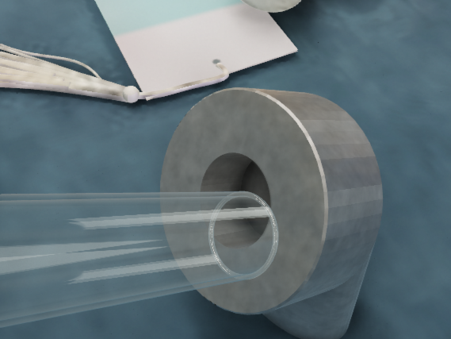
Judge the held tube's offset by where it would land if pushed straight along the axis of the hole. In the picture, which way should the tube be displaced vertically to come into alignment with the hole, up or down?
Up

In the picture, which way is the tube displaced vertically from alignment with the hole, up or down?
Down

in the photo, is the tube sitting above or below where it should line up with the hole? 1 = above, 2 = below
2

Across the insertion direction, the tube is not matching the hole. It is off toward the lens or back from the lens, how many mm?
Toward the lens, 5.1 mm.

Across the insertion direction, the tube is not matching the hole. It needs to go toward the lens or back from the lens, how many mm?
Back from the lens, 5.1 mm.

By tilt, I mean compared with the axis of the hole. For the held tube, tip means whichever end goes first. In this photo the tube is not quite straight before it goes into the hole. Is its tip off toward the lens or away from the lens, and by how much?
Away from the lens, 4.4°

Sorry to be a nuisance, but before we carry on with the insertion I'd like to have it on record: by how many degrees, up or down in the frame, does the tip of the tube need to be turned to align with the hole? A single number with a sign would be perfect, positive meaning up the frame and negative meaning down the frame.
+3.5°
